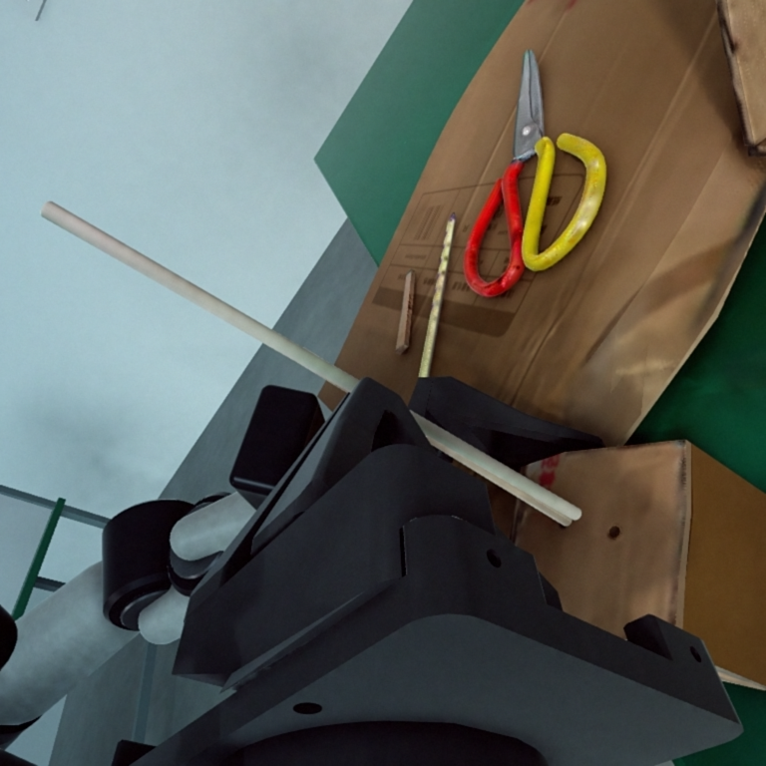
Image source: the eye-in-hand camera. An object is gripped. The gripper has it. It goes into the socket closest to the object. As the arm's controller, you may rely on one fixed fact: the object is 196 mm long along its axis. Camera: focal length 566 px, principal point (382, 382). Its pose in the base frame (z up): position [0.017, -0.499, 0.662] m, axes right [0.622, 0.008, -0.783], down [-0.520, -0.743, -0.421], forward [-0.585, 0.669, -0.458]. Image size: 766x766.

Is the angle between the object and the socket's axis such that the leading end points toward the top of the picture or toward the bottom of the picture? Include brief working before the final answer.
Leading end at (577, 514)
50 mm back along its center line: (482, 460)
If it were straight, that would be at (484, 468)
The difference has a component of 6.2 px toward the top of the picture
At about 2.95 px/mm, that's 6.2 / 2.95 = 2.1 mm
Its back end leans asin(2.1 / 50) = 2° that way, so its leading end points toward the bottom of the picture
Answer: down

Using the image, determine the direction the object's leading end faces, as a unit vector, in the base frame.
[0.01, -0.07, -1.00]

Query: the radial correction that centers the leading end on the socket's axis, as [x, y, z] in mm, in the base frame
[6.7, -6.0, 0.0]

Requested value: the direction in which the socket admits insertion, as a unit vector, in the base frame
[0.00, 0.00, -1.00]

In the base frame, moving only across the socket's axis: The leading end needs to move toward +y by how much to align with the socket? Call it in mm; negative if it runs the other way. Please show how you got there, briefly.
Move toward the bottom of the picture ≈ -0.6 mm, along [-0.71, -0.70, 0.00]
Move away from the viewer ≈ -9.0 mm, along [-0.70, 0.71, 0.00]
y: -0.6 × -0.7 + -9.0 × 0.71 = -6.0 mm
Answer: -6.0

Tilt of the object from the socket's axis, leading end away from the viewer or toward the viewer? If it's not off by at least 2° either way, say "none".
toward

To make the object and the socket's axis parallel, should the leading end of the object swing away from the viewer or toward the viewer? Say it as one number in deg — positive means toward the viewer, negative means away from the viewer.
-3

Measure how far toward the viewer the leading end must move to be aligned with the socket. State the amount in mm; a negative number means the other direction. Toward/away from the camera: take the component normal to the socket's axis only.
9.0

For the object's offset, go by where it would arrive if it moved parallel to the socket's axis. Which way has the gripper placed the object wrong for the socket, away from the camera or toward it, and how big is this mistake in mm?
Away from the camera, 9.0 mm.

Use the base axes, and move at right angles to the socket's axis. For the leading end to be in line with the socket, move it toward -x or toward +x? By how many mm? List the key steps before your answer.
Move toward the bottom of the picture ≈ -0.6 mm, along [-0.71, -0.70, 0.00]
Move away from the viewer ≈ -9.0 mm, along [-0.70, 0.71, 0.00]
x: -0.6 × -0.71 + -9.0 × -0.7 = 6.7 mm
Answer: 6.7 mm +x

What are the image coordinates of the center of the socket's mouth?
(614, 531)

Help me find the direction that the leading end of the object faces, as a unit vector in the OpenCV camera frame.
[0.78, 0.47, 0.41]

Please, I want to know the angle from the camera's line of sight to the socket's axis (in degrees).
37

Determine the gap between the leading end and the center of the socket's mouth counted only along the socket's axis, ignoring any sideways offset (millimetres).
11.2

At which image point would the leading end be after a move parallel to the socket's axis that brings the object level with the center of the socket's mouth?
(595, 523)

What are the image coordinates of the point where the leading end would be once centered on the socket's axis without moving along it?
(596, 522)
